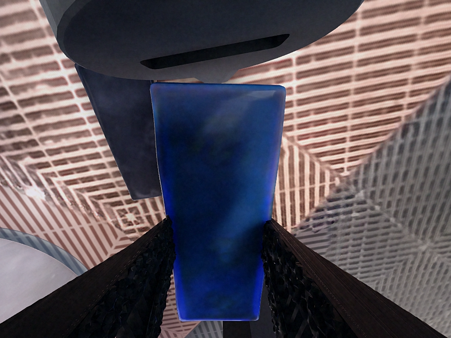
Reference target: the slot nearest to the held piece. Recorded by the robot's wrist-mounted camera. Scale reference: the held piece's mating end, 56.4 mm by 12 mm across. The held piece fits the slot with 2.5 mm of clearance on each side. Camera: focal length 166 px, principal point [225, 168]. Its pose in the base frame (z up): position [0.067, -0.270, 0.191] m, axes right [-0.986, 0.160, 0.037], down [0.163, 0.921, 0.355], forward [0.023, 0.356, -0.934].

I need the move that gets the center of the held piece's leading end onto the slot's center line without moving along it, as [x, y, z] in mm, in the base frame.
[-0.2, 0.0, -7.7]
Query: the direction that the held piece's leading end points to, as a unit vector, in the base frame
[-0.18, -0.98, -0.03]
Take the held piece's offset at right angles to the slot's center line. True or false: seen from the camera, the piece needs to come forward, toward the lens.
False
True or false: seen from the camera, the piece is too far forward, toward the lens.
True
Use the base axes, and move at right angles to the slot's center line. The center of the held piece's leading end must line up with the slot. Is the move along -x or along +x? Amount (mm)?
-x, 0.2 mm
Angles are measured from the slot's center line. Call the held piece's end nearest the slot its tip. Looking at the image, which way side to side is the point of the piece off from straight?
Right
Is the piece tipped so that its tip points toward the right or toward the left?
Its tip points toward the right.
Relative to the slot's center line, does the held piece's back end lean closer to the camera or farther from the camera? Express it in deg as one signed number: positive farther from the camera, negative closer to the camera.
-1.8
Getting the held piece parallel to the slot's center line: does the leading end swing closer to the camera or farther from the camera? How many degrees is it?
closer, 1.8°
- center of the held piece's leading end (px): [218, 84]
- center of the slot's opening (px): [214, 53]
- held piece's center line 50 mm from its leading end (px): [218, 191]
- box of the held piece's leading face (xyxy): [147, 80, 288, 87]
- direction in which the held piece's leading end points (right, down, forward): [0.02, -0.94, -0.33]
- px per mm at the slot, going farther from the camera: 0.7
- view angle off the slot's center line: 76.0°
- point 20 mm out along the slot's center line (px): [221, 102]
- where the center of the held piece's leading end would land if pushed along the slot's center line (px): [213, 47]
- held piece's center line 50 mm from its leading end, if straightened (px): [235, 189]
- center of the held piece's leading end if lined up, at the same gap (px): [219, 86]
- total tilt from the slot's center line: 10.3°
